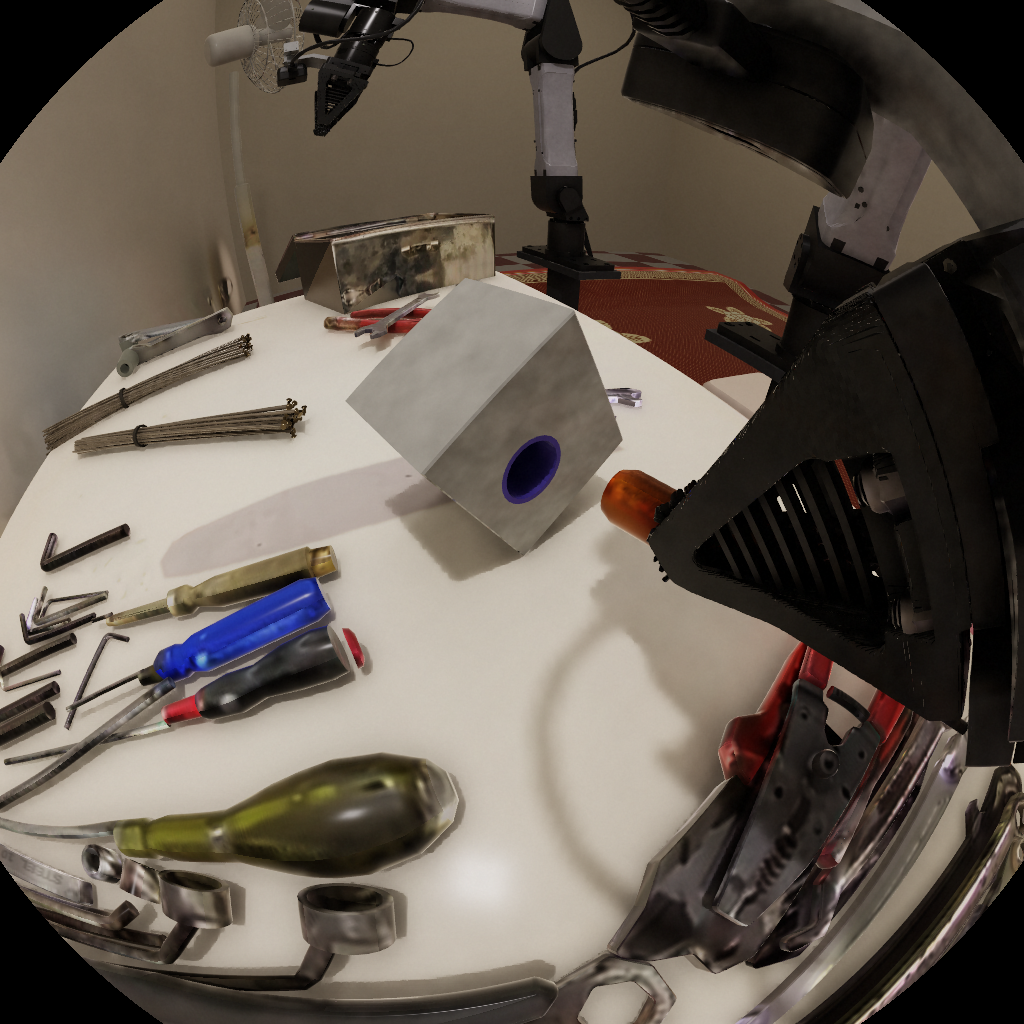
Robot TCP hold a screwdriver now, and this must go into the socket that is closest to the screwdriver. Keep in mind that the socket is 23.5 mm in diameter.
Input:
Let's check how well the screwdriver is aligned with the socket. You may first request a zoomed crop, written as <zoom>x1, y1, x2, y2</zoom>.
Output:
<zoom>500, 310, 730, 540</zoom>
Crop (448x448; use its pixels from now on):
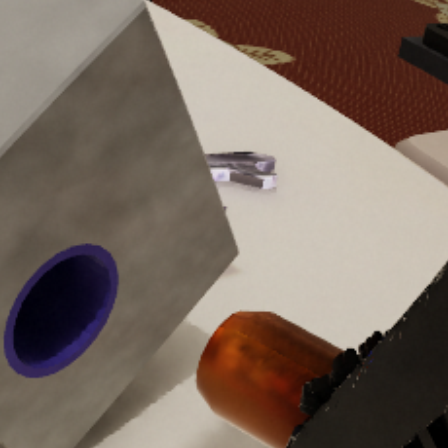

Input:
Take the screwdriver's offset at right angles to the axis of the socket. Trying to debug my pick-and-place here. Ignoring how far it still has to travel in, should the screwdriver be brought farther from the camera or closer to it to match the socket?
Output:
Farther

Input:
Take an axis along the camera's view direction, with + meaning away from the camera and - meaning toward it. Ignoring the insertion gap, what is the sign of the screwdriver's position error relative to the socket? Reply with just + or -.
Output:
-

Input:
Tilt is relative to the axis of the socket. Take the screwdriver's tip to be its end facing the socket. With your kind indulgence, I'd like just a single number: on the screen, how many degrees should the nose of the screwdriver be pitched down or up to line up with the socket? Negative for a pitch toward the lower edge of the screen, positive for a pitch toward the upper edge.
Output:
+5°

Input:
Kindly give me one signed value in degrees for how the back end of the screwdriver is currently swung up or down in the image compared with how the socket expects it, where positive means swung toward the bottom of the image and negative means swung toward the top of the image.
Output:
-5°
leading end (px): (225, 353)
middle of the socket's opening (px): (63, 312)
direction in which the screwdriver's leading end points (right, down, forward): [-0.68, -0.46, 0.57]

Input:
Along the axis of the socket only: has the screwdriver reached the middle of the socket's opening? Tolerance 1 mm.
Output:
no
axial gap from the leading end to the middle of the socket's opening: 33 mm
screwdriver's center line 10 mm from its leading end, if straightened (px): (277, 389)
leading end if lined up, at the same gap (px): (203, 414)
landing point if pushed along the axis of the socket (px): (77, 255)
